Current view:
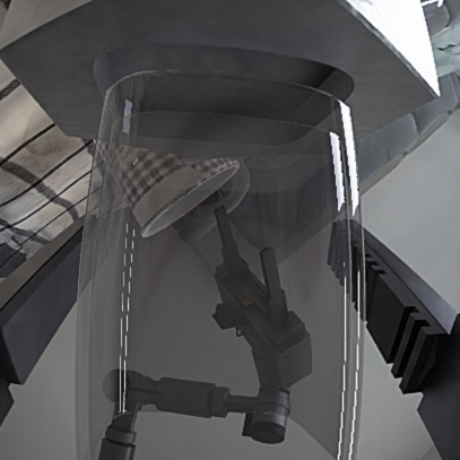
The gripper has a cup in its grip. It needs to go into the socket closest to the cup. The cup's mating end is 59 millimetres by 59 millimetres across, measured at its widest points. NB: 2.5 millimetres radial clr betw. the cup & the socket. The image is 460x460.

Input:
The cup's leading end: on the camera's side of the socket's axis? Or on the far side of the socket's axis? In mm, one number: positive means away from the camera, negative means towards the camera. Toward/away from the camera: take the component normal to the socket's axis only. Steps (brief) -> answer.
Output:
Leading end at [221, 131], socket at [217, 107]
Gap along the axis ≈ 8.0 mm
Pushed straight in, it lands at [222, 105]
Its miss has a component of 2.2 px towards the camera
Scale that way ≈ 1.4 px/mm
Offset = 2.2 / 1.4 = 1.6 mm
So: -1.6

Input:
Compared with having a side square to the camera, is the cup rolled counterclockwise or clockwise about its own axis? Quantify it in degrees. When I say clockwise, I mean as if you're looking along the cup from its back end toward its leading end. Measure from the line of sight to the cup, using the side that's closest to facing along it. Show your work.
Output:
Across its leading end, its midline runs from [118, 126] to [318, 142]
Square to the camera, that would run from [120, 131] to [321, 137]
So it's rolled about 7° clockwise
So: clockwise, 7°

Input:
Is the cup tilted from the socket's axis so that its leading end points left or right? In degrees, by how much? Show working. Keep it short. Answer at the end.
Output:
Leading end at [221, 131]
50 mm back along its center line: [215, 317]
If it were straight, that would be at [214, 315]
The difference has a component of 0.8 px right
At about 3.88 px/mm, that's 0.8 / 3.88 = 0.2 mm
Its back end leans asin(0.2 / 50) = 0° that way
So: 0°

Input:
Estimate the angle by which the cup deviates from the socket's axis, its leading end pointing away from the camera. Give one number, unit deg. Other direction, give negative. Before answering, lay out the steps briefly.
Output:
Leading end at [221, 131]
50 mm back along its center line: [215, 317]
If it were straight, that would be at [214, 315]
The difference has a component of 3.8 px towards the camera
At about 0.64 px/mm, that's 3.8 / 0.64 = 5.9 mm
Its back end leans asin(5.9 / 50) = 7° that way, so its leading end points away from the camera
So: 7
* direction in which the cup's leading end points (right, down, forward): [0.03, -1.00, 0.09]
